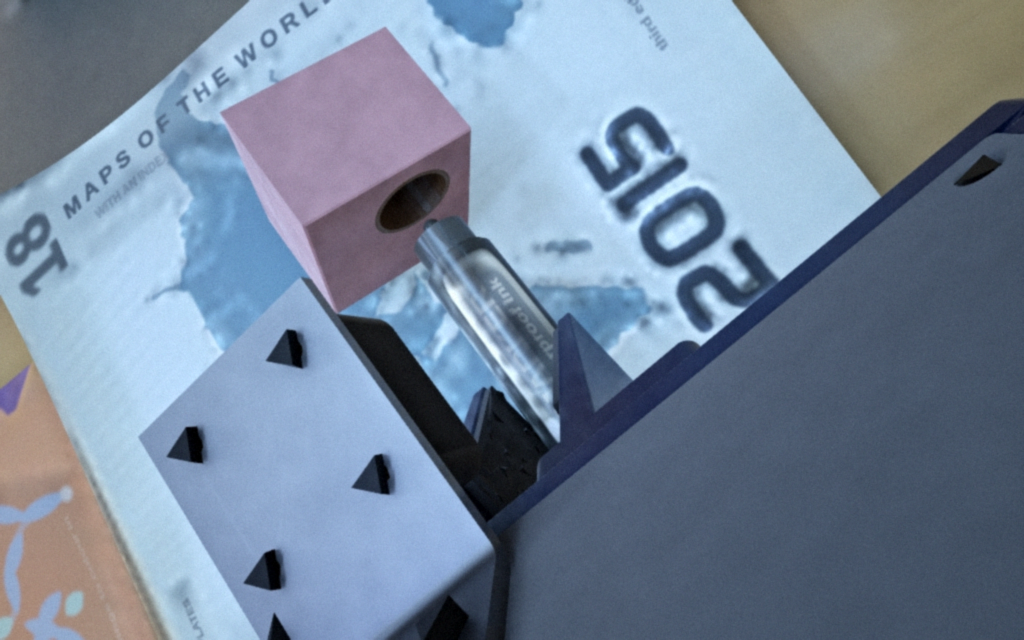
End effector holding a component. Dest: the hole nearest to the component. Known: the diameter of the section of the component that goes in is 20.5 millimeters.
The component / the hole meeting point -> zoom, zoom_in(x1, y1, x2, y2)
zoom_in(310, 90, 600, 380)
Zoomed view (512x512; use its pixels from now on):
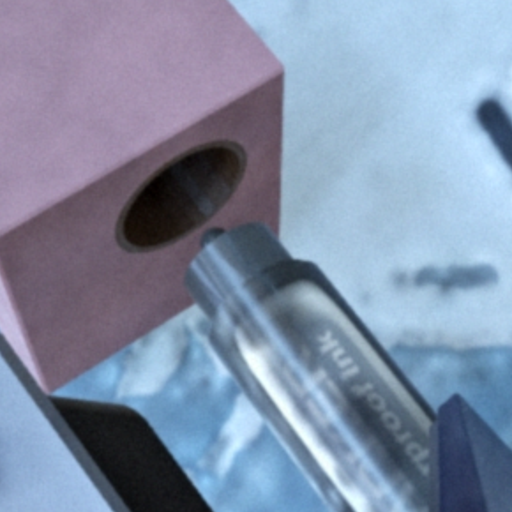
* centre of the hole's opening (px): (182, 198)
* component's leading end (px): (207, 231)
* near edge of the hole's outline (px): (161, 172)
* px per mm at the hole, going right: 6.4
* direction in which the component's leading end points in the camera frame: [-0.58, -0.75, 0.31]
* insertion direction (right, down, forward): [-0.60, -0.76, 0.26]
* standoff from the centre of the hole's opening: 7 mm
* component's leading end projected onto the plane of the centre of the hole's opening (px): (181, 199)
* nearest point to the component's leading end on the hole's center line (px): (208, 230)

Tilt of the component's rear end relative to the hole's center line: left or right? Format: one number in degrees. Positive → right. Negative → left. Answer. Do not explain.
-1

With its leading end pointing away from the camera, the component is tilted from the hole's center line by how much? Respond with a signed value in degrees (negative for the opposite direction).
3

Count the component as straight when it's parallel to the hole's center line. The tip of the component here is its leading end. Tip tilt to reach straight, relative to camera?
3° toward the camera.
